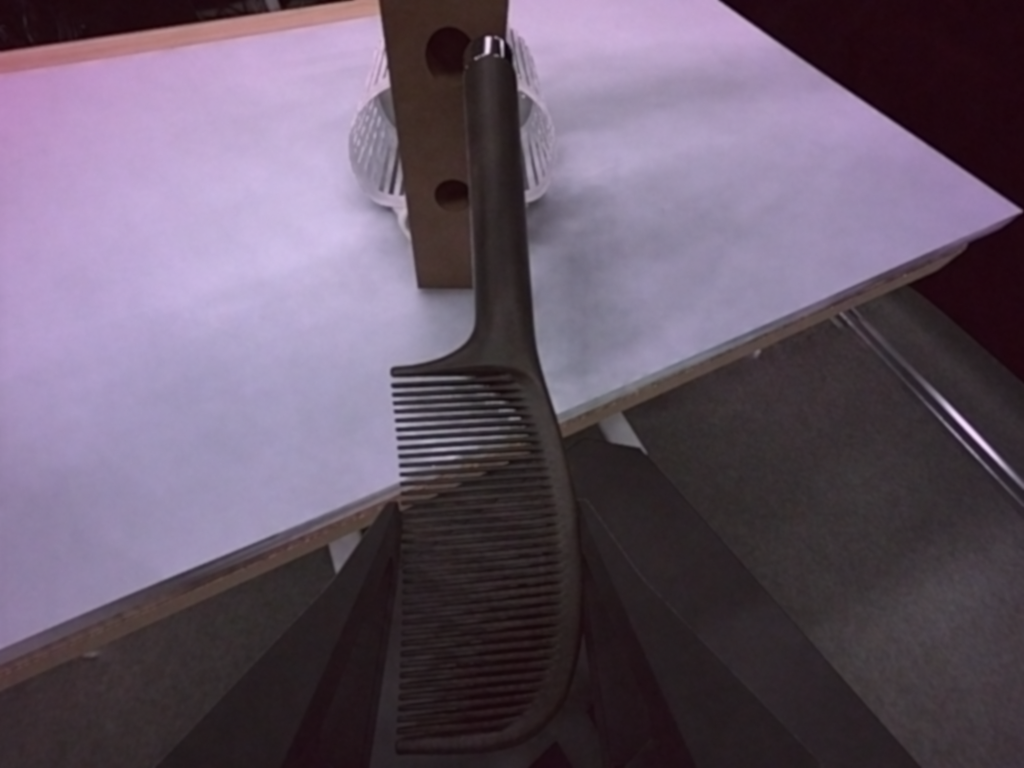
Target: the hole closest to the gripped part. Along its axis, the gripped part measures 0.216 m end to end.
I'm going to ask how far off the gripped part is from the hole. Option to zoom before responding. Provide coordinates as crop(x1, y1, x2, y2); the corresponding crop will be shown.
crop(390, 0, 650, 260)
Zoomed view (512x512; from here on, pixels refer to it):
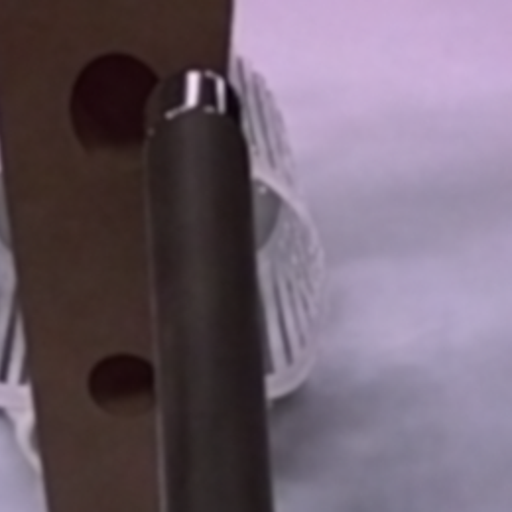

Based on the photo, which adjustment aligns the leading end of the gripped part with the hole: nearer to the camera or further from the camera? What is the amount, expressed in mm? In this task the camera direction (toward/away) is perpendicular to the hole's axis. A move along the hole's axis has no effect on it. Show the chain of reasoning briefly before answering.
Leading end at (194, 115), hole at (120, 114)
Gap along the axis ≈ 20.3 mm
Pushed straight in, it lands at (189, 58)
Its miss has a component of 55.9 px nearer to the camera
Scale that way ≈ 6.01 px/mm
Offset = 55.9 / 6.01 = 9.3 mm
Answer: 9.3 mm further

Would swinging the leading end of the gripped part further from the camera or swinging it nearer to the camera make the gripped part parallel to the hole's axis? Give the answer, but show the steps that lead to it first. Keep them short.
If it were straight, the gripped part would be seen about 25° from end-on
It's seen about 41° from end-on
Its rear end leans 41 - 25 = 16° further from the camera, so its leading end points nearer to the camera
Answer: Further
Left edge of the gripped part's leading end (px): (142, 116)
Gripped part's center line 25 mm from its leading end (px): (202, 235)
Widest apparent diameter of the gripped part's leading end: 103 px
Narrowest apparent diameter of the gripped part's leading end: 98 px
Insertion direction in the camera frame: [-0.07, -0.89, 0.46]
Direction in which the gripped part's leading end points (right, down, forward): [-0.06, -0.98, 0.19]
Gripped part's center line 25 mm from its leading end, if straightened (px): (202, 196)
